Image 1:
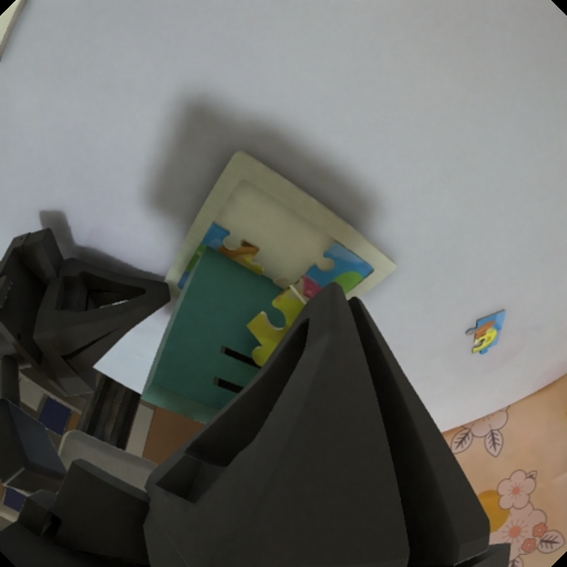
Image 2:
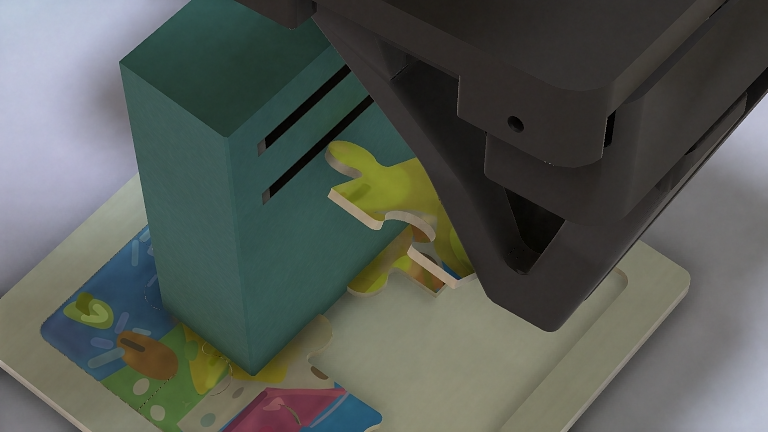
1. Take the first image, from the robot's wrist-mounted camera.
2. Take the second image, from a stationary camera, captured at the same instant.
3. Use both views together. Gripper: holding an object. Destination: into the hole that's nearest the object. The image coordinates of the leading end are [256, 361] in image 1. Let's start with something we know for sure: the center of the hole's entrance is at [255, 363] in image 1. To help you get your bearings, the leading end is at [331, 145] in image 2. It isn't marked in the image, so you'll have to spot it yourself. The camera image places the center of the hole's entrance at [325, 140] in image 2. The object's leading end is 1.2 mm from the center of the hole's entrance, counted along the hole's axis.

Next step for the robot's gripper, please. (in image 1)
Roll the object 34° counterclockwise, as seen from its back end. Move the object 0.5 mm down in the image. Then push it straight in.
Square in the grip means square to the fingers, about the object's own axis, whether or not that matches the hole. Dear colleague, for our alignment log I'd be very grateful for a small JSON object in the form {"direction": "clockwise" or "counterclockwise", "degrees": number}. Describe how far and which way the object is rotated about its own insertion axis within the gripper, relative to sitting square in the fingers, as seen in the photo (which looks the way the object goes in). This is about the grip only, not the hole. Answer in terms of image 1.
{"direction": "clockwise", "degrees": 25}
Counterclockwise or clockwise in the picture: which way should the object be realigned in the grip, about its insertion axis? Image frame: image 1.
counterclockwise
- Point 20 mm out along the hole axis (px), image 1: [281, 344]
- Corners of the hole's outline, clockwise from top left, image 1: [225, 347], [282, 371], [282, 377], [224, 353]
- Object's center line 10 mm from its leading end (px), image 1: [269, 352]
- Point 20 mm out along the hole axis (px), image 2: [408, 198]
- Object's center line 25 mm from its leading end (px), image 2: [434, 220]
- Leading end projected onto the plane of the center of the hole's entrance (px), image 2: [326, 142]
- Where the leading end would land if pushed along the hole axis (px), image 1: [254, 362]
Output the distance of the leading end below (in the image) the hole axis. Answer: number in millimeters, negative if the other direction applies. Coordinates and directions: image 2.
0.1
